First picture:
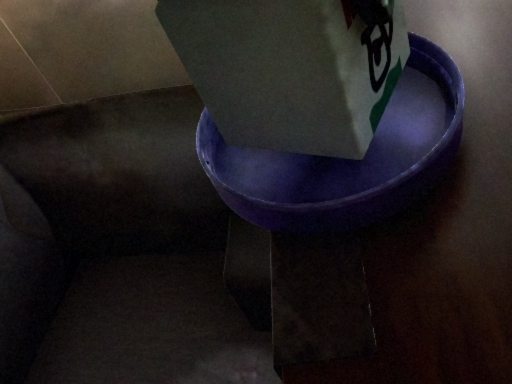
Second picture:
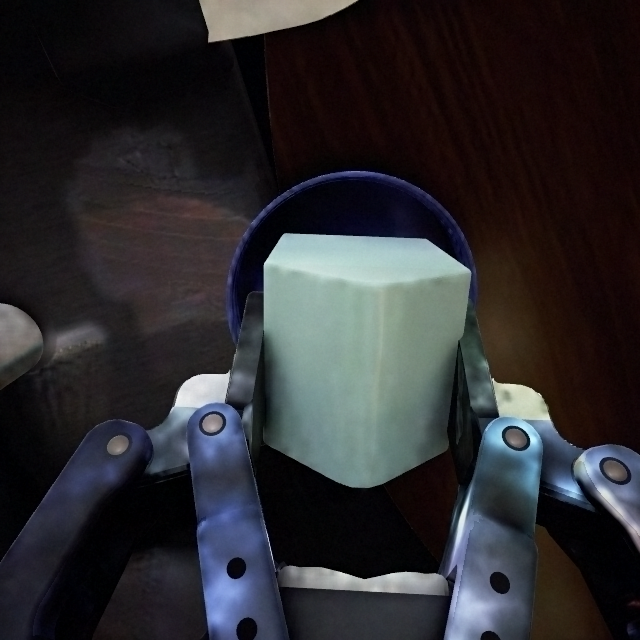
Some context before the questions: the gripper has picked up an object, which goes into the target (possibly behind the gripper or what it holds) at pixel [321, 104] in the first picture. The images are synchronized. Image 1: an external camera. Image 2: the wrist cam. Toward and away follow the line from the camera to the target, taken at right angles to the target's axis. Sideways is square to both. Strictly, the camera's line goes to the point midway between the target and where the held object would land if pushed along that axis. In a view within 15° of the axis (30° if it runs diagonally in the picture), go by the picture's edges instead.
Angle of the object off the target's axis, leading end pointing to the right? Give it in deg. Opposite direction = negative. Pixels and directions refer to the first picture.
3
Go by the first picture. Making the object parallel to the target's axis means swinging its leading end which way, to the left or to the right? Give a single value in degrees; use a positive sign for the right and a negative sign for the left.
-3
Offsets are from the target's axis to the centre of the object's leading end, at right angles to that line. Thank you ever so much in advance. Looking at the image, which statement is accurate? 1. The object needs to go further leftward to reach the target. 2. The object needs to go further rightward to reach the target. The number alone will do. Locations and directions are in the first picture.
2
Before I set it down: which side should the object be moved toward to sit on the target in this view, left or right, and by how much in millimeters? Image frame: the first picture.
Right, 0.7 millimeters
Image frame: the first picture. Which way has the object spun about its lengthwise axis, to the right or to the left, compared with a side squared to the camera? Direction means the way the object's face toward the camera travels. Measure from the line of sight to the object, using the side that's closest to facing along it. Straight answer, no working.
Left
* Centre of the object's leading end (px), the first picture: (318, 100)
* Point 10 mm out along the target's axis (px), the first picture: (315, 81)
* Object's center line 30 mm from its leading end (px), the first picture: (293, 27)
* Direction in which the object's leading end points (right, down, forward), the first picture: [0.34, 0.62, 0.71]
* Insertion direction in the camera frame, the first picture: [0.29, 0.63, 0.72]
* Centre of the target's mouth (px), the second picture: (351, 302)
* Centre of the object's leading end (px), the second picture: (350, 304)
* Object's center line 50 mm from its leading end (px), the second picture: (358, 355)
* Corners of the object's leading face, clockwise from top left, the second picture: (282, 232), (427, 238), (413, 371), (280, 365)
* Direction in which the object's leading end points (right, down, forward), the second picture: [0.02, -0.30, 0.95]
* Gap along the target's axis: 2.1 mm
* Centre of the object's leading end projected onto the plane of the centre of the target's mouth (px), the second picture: (350, 303)
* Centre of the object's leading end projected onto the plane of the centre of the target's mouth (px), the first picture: (319, 104)
